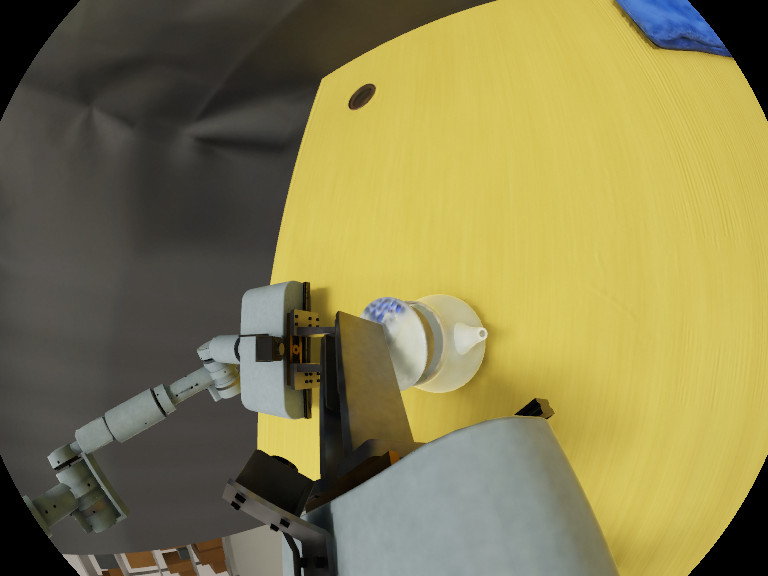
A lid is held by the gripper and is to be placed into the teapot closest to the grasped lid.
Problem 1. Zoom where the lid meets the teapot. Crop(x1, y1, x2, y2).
crop(360, 270, 500, 410)
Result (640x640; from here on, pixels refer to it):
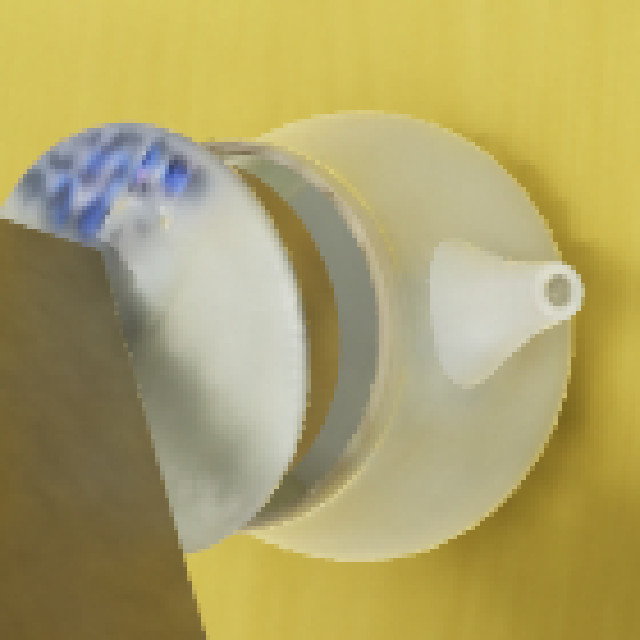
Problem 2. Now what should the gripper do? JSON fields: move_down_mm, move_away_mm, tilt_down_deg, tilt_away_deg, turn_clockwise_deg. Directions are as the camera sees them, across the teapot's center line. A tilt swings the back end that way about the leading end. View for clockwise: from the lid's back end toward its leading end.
{"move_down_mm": 0.7, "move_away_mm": 2.6, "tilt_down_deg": -7, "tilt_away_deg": -7, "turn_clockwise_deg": 0}
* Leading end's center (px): [197, 330]
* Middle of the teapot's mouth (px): [209, 335]
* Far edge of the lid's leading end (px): [74, 326]
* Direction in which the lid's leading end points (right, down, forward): [0.69, 0.03, 0.73]
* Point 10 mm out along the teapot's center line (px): [173, 335]
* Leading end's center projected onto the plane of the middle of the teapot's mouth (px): [223, 331]
